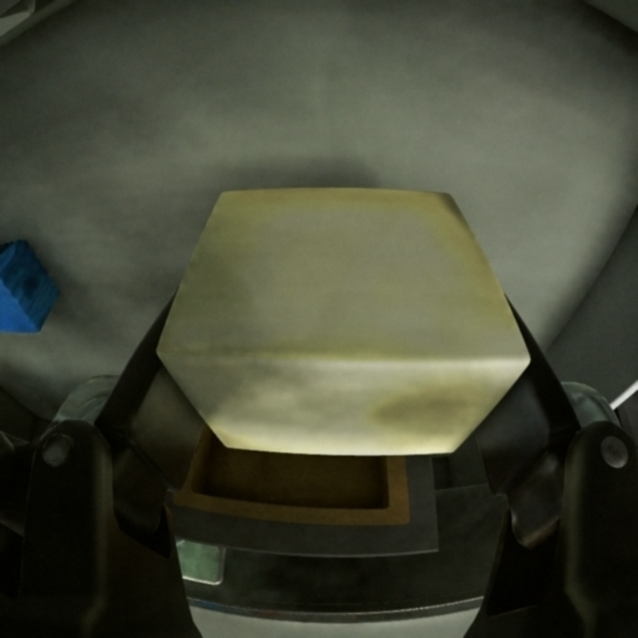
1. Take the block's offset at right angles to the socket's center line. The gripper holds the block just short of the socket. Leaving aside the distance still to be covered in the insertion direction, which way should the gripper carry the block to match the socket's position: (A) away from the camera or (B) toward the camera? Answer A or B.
B

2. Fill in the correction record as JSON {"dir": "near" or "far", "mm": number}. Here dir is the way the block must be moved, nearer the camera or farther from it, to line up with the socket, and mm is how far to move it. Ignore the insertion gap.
{"dir": "near", "mm": 5.8}

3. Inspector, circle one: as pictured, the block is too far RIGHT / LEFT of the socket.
Right
